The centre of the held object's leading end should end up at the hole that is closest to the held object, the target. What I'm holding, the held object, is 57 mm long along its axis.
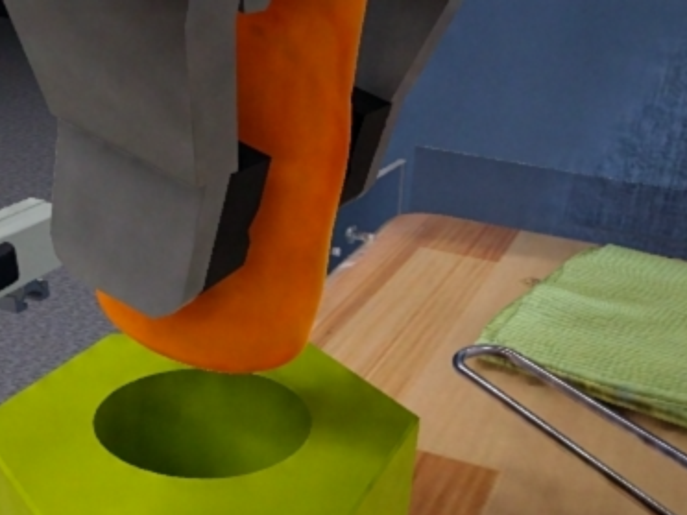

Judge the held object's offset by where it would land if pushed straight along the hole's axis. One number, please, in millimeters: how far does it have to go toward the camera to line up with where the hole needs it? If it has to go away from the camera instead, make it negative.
+7 mm
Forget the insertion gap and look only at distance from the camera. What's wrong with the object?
Too far from the camera.
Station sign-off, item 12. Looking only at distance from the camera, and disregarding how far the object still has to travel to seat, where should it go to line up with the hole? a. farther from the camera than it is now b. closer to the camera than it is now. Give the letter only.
b
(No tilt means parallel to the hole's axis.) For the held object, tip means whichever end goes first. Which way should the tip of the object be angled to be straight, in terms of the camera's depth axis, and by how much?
Toward the camera, 8°
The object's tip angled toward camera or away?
away
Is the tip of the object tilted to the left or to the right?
The tip is tilted to the left.
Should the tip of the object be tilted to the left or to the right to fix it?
The tip should be tilted to the right.
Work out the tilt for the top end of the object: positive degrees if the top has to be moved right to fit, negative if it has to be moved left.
-13°
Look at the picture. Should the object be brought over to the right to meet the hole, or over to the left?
left
